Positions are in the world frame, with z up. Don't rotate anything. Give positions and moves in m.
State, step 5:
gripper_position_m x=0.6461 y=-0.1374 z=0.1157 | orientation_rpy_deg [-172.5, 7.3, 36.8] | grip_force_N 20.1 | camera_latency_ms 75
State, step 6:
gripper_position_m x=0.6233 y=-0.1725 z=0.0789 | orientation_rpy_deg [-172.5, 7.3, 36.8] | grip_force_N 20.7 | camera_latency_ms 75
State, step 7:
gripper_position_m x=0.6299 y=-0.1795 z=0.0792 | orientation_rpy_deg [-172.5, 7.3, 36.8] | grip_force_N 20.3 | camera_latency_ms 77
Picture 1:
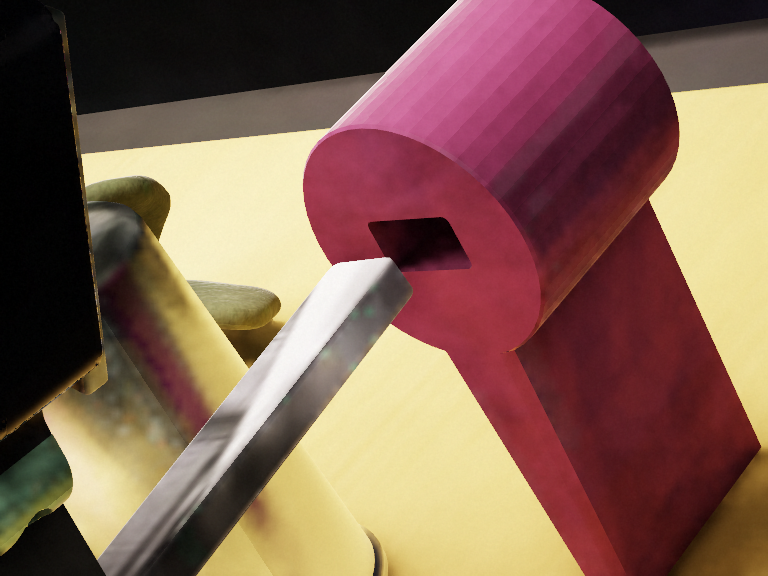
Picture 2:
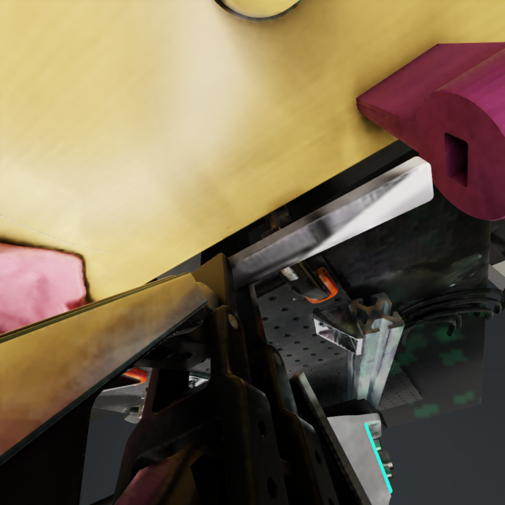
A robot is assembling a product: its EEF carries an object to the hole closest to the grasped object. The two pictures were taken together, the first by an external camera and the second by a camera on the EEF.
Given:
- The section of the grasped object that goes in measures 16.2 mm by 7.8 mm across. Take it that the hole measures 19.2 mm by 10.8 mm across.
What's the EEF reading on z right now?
0.0792
